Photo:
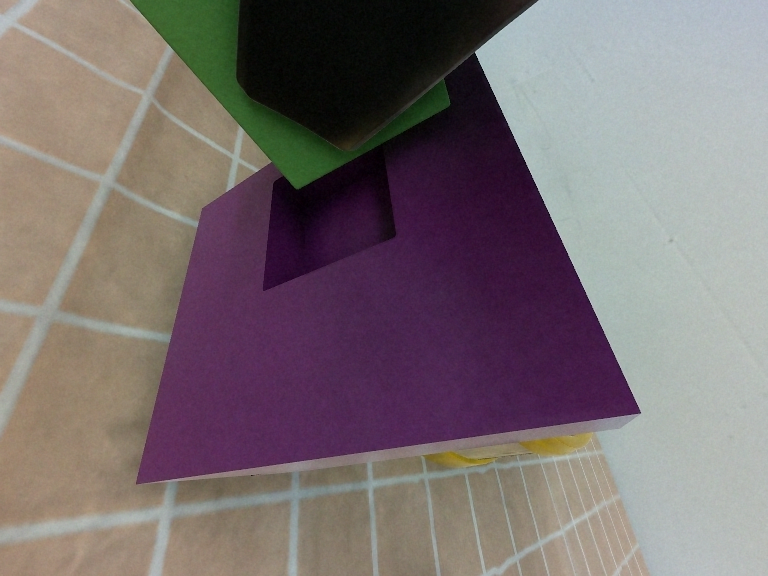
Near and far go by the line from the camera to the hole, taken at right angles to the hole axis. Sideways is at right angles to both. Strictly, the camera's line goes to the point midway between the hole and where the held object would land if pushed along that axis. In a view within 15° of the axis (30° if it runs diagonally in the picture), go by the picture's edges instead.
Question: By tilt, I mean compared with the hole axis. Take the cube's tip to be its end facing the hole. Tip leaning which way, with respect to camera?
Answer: Toward the camera.

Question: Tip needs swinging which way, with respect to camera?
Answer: Away from the camera.

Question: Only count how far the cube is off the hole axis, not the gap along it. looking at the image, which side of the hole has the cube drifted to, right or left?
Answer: right

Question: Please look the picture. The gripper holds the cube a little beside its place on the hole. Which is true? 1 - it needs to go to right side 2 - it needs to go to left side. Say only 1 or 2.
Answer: 2

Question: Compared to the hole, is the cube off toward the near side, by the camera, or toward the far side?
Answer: Toward the far side, 6.0 mm.

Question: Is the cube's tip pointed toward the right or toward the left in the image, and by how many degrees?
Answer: Toward the left, 8°

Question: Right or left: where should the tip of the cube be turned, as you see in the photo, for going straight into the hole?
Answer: right

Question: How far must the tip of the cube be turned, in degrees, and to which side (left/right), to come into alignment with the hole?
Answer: 8 degrees, right

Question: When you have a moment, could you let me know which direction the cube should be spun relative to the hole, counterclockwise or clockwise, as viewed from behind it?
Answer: Clockwise

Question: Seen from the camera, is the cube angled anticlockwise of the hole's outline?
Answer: Yes
